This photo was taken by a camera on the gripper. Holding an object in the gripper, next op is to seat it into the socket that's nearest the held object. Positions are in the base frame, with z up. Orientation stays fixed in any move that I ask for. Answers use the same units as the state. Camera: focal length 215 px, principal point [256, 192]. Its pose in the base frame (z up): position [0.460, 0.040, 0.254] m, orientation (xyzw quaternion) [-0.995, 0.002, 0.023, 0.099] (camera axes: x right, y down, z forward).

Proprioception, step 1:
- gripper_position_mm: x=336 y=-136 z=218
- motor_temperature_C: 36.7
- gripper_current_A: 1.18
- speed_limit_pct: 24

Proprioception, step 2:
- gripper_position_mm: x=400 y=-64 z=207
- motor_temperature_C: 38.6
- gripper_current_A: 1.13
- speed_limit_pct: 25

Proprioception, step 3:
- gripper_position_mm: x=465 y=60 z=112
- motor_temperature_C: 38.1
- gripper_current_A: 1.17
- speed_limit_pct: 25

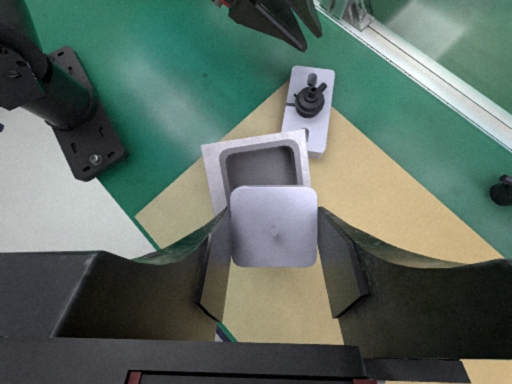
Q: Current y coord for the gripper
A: 60 mm
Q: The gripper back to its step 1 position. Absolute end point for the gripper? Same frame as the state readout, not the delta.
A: x=336 y=-136 z=218
